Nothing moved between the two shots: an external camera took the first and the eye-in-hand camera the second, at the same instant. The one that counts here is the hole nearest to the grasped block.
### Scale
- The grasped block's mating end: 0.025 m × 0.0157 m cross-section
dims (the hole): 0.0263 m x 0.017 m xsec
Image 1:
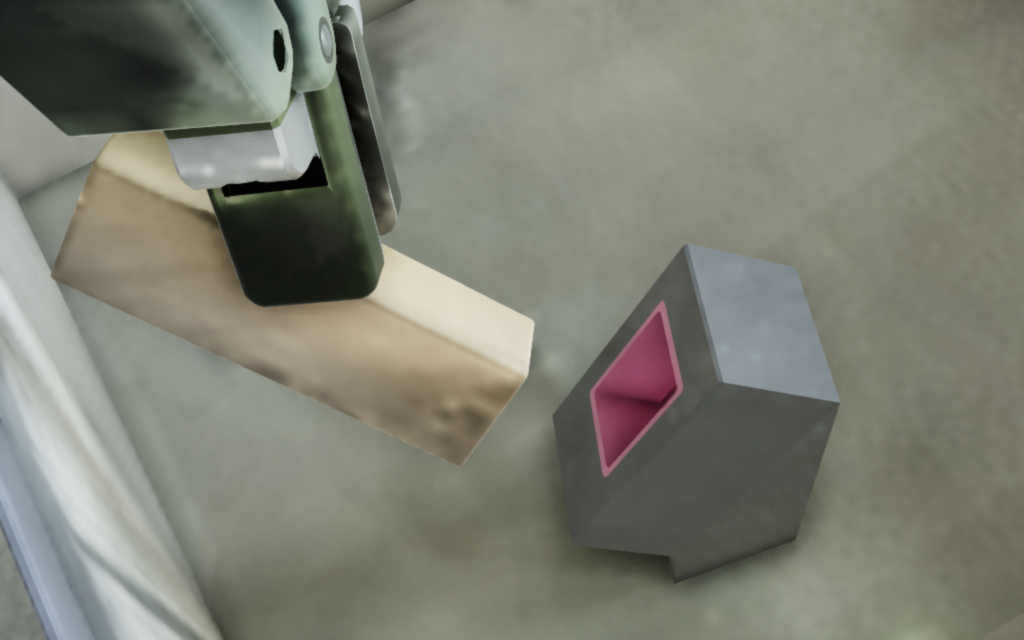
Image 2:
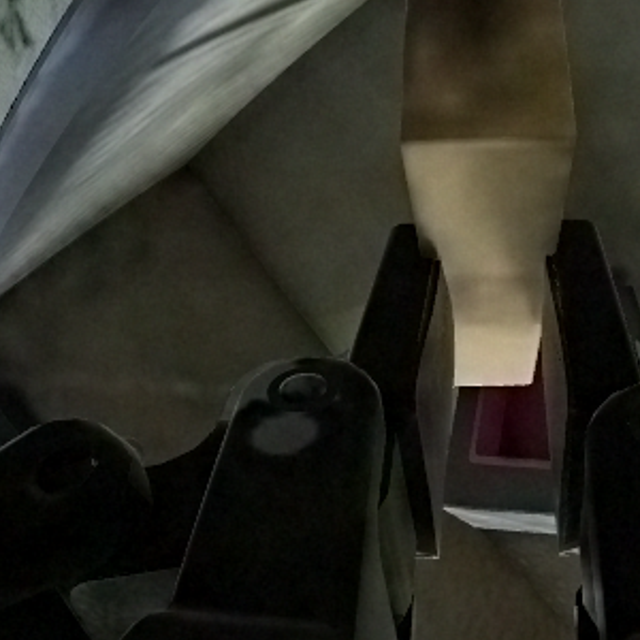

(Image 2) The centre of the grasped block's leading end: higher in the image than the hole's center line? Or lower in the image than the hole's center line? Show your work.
Leading end at (487, 321), hole at (522, 397)
Gap along the axis ≈ 23.5 mm
Pushed straight in, it lands at (521, 370)
Its miss has a component of 27.0 px toward the top of the picture
Scale that way ≈ 4.45 px/mm
Offset = 27.0 / 4.45 = 6.1 mm
Answer: higher

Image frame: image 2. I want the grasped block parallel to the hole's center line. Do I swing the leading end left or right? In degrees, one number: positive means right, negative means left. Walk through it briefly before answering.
Leading end at (487, 321)
50 mm back along its center line: (475, 175)
If it were straight, that would be at (368, 153)
The difference has a component of 104.9 px right
At about 7.54 px/mm, that's 104.9 / 7.54 = 13.9 mm
Its back end leans asin(13.9 / 50) = 16° that way, so its leading end points left
Answer: +16

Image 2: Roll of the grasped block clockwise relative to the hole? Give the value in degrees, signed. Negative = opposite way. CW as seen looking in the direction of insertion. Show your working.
Across its leading end, its midline runs from (445, 323) to (529, 320)
Matched to the hole, that would run from (445, 317) to (529, 326)
So it's rolled about 9° counterclockwise
Answer: -9

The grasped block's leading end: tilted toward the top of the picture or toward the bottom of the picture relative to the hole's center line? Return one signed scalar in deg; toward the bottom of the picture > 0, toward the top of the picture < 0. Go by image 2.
-6

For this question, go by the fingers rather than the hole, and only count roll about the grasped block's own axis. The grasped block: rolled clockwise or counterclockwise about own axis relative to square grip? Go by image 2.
counterclockwise

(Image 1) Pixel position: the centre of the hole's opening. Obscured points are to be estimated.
(633, 391)

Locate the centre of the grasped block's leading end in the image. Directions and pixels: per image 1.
(498, 394)

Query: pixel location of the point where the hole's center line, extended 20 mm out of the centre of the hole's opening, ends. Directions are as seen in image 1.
(530, 374)

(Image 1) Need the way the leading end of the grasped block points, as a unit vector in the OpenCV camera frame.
[0.88, 0.43, 0.23]

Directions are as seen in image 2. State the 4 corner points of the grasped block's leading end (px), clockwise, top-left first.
(444, 262), (525, 258), (533, 385), (446, 389)

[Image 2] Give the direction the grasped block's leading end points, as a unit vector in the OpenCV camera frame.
[0.01, 0.40, 0.92]

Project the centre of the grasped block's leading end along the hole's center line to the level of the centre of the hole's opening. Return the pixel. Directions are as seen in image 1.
(618, 413)
